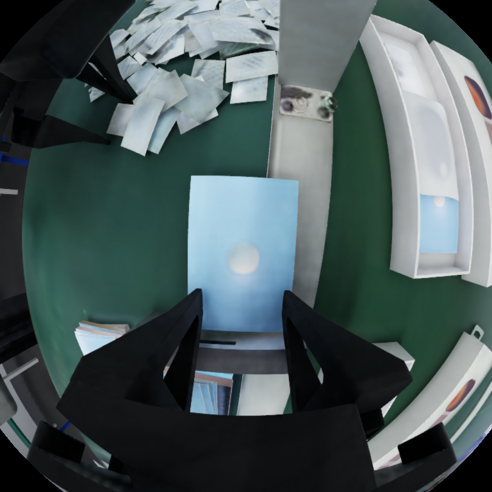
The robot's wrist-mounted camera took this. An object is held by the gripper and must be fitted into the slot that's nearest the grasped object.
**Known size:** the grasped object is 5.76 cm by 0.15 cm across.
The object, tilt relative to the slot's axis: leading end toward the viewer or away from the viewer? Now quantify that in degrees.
away, 1°
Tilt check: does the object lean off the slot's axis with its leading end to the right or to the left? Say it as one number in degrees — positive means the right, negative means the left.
-5
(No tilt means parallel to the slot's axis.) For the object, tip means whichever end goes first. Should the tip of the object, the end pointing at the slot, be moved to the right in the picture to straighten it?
Yes
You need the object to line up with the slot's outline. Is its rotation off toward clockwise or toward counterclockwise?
It's off toward counterclockwise.
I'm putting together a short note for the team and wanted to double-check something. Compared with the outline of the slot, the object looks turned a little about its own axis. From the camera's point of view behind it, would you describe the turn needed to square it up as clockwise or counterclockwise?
Clockwise
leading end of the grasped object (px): [238, 331]
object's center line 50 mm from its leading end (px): [241, 245]
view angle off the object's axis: 61°
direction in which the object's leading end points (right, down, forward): [-0.05, 0.99, 0.10]
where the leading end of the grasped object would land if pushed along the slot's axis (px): [238, 336]
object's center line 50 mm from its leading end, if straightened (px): [233, 245]
